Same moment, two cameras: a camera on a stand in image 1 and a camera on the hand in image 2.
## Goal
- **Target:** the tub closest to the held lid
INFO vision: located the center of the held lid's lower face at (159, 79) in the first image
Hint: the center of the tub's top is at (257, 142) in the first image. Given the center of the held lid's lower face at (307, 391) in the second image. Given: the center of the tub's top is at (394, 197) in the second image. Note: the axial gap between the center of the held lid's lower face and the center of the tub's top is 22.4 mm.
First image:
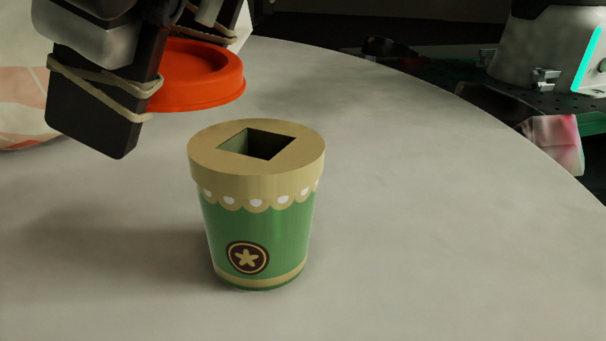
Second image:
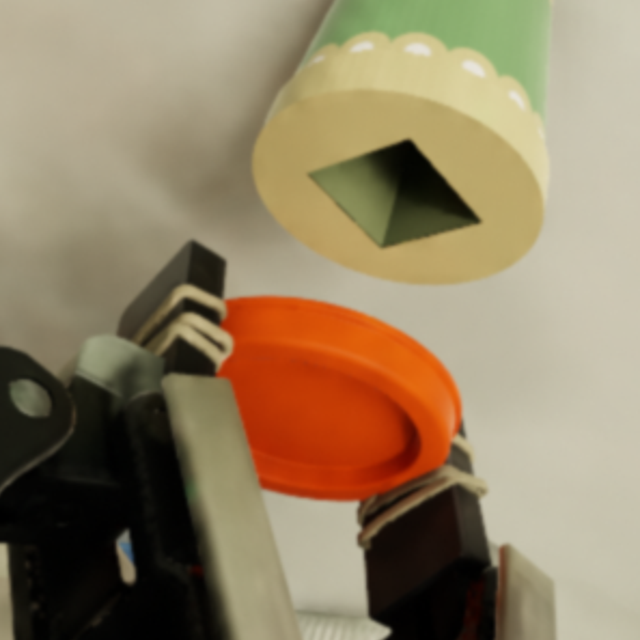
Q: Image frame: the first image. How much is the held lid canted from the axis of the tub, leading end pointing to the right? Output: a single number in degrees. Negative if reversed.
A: -6

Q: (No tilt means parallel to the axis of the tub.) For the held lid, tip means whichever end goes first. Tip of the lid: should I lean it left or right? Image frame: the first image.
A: Right.

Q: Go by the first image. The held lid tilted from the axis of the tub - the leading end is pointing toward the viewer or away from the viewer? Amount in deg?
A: 3° away
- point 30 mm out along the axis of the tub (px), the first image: (254, 53)
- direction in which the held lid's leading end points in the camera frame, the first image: [-0.13, 0.86, 0.49]
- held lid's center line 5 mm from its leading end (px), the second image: (301, 417)
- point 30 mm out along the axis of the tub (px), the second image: (348, 360)
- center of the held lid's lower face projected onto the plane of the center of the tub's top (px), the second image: (340, 284)
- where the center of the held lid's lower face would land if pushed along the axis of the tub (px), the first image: (169, 146)
